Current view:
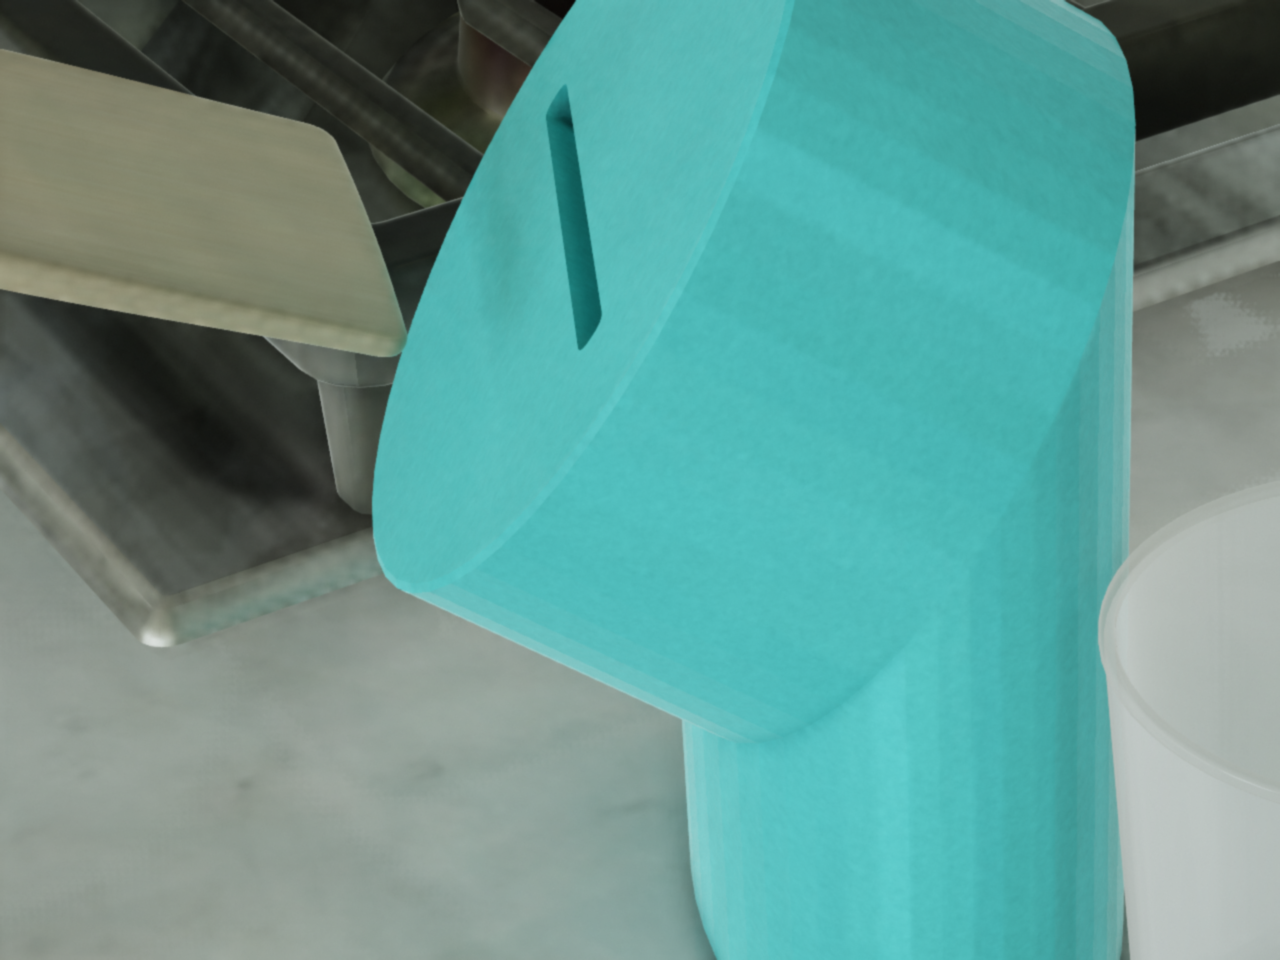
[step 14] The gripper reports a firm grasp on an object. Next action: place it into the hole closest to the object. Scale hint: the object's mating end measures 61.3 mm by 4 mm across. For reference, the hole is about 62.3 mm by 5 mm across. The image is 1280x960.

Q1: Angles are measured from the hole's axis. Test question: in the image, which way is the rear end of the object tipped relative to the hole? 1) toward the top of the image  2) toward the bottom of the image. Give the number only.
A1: 2
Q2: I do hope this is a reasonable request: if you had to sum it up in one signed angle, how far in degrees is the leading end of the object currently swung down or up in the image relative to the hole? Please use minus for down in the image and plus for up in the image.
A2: +15°
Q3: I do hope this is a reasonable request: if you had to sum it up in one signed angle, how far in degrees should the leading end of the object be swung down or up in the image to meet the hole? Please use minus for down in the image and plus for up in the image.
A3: -15°
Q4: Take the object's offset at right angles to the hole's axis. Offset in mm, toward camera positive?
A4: -26.2 mm
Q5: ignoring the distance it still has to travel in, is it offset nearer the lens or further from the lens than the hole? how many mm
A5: further from the lens, 26.2 mm
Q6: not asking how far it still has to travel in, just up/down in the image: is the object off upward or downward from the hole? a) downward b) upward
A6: a
